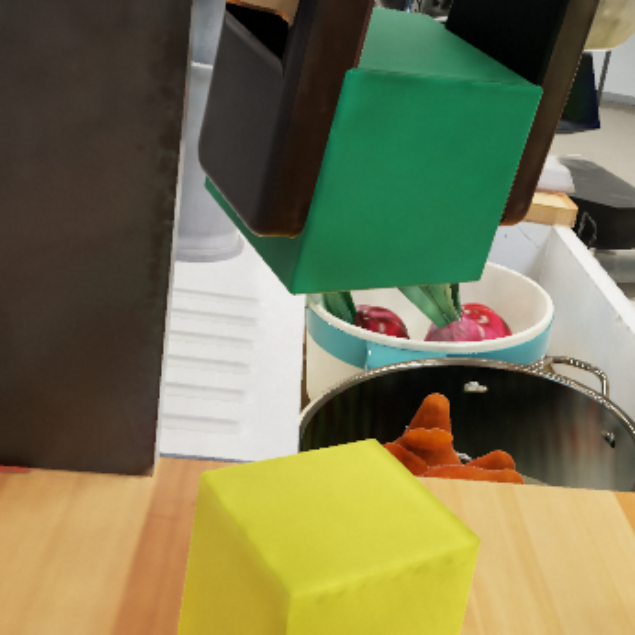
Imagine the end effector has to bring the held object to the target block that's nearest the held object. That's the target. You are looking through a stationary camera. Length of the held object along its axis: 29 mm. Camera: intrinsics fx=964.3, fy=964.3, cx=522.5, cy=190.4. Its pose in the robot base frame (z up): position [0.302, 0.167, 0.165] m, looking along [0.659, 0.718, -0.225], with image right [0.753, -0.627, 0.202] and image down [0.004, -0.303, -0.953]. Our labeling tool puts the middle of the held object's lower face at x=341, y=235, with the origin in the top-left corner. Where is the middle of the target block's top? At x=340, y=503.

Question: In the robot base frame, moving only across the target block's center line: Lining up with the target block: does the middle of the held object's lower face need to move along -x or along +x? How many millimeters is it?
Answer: +x, 0.5 mm
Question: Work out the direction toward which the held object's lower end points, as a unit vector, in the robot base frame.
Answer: [0.00, 0.16, -0.99]
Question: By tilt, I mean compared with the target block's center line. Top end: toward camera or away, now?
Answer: toward
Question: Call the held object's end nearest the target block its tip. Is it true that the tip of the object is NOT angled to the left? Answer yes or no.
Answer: no
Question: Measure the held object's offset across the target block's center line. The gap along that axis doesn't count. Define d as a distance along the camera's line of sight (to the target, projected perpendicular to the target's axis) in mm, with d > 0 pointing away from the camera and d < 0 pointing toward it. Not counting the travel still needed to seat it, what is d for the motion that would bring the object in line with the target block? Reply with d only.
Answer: -8.5
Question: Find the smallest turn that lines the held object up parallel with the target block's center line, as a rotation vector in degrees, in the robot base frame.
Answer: [-9, 0, 0]
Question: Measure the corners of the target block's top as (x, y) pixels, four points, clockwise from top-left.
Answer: x=197, y=469, x=375, y=435, x=484, y=538, x=292, y=596
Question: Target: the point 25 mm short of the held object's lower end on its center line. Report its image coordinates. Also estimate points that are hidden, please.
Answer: x=386, y=67
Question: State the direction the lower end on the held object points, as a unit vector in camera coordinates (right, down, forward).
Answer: [-0.30, 0.89, 0.34]
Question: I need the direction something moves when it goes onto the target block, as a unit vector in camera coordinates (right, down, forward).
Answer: [-0.20, 0.95, 0.23]
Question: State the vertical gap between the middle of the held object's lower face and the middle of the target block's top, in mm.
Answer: 36.2 mm
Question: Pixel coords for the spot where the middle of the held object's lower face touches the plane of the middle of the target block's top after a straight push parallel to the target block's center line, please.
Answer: x=302, y=466
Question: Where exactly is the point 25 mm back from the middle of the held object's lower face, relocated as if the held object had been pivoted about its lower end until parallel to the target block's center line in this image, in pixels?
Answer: x=371, y=58
